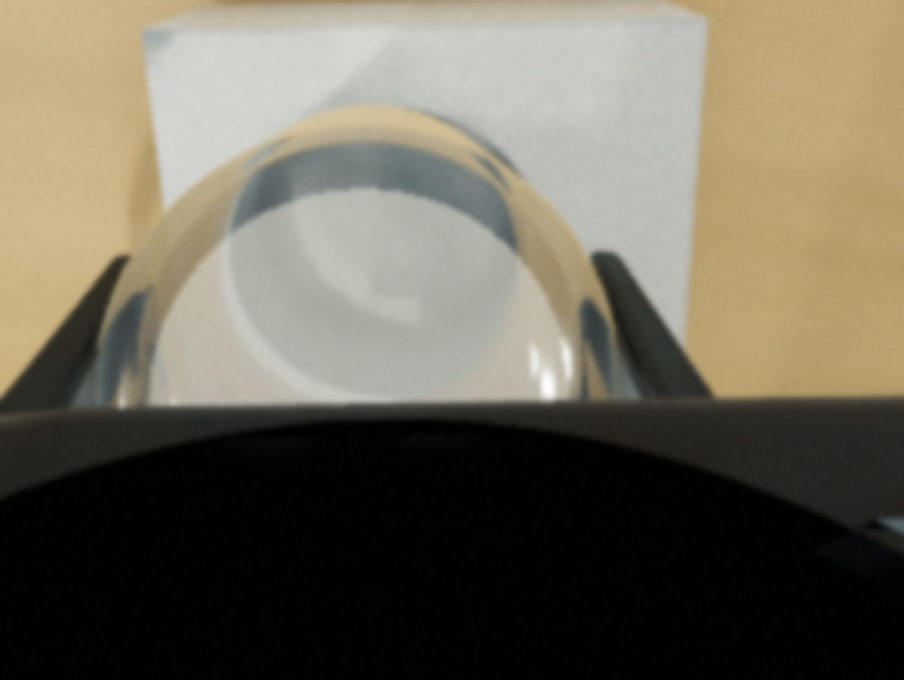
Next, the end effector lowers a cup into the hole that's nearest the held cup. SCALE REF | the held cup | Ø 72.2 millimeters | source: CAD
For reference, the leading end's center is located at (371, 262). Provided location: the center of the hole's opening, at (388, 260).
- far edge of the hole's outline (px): (365, 395)
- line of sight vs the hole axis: 24 degrees
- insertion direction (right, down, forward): [-0.02, -0.29, 0.96]
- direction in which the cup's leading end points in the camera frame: [-0.09, -0.06, 0.99]
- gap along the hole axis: 9.4 mm
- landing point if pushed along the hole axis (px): (374, 246)
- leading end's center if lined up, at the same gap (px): (386, 276)
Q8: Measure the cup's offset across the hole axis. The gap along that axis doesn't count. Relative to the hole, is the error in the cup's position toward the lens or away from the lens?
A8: Toward the lens
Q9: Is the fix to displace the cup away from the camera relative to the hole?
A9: Yes
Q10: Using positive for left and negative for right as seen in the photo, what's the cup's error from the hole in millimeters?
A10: +3.8 mm
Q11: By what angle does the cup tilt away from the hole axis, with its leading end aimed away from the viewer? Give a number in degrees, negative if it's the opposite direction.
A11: +14
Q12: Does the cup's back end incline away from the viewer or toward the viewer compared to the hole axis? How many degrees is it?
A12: 14 degrees toward
